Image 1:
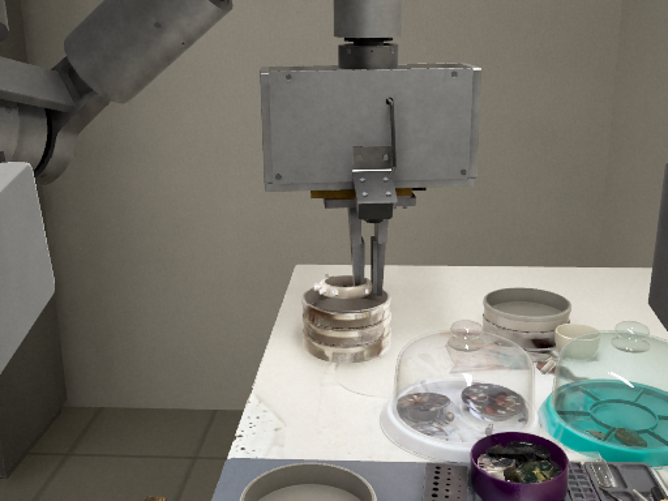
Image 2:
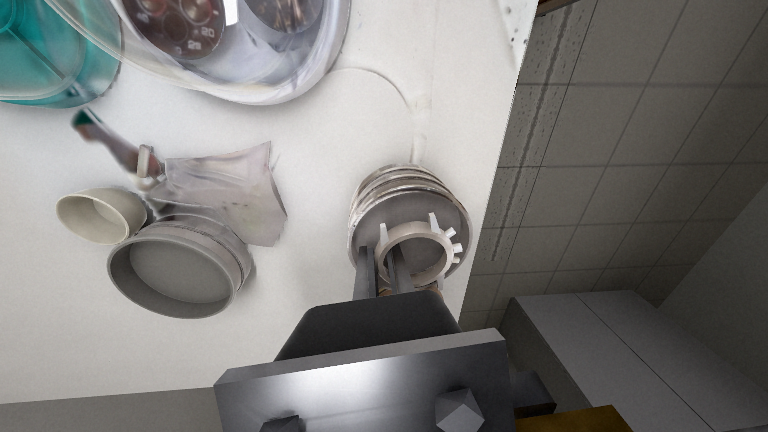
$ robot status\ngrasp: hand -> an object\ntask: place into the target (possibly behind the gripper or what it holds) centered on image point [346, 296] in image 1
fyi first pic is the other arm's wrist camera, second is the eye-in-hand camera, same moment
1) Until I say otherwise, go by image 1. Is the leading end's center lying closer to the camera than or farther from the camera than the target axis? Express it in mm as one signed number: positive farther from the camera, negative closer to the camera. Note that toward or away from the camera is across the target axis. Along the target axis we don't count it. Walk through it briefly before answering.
Image 1: leading end at (345, 292), target at (346, 296)
Image 2: leading end at (412, 250), target at (410, 246)
Let g be the gap along the axis, d the offset away from image 1's camera, and s the offset to the right in image 1
s ≈ -0.1 mm
In image 1 it looks 2.9 mm out along the axis: 0.94 g + 0.34 d = 2.9
In image 2 it looks 2.2 mm out along the axis: 0.62 g + 0.76 d - 0.19 s = 2.2
Solving: g = 2.9 mm, d = 0.5 mm
Final answer: 0.5
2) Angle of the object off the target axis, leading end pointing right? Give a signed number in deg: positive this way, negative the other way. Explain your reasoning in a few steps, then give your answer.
Leading end at (345, 292)
10 mm back along its center line: (345, 279)
If it were straight, that would be at (345, 280)
The difference has a component of 0.0 px left
At about 1.31 px/mm, that's 0.0 / 1.31 = 0.0 mm
Its tail end leans asin(0.0 / 10) = 0° that way
Final answer: 0
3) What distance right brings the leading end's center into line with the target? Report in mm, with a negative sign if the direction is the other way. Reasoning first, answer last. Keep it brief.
Leading end at (345, 292), target at (346, 296)
Gap along the axis ≈ 2.9 mm
Pushed straight in, it lands at (346, 296)
Its miss has a component of 0.1 px left
Scale that way ≈ 1.3 px/mm
Offset = 0.1 / 1.3 = 0.1 mm
Final answer: 0.1
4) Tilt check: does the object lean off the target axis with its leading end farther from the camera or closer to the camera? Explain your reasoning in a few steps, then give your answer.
If it were straight, the object would be seen about 70° from end-on
It's seen about 74° from end-on
Its tail end leans 74 - 70 = 4° farther from the camera, so its leading end points closer to the camera
Final answer: Closer
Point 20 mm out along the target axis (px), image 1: (345, 271)
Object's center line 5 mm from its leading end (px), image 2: (413, 257)
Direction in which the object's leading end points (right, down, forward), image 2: [-0.08, -0.55, 0.83]
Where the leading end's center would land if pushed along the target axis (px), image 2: (411, 247)
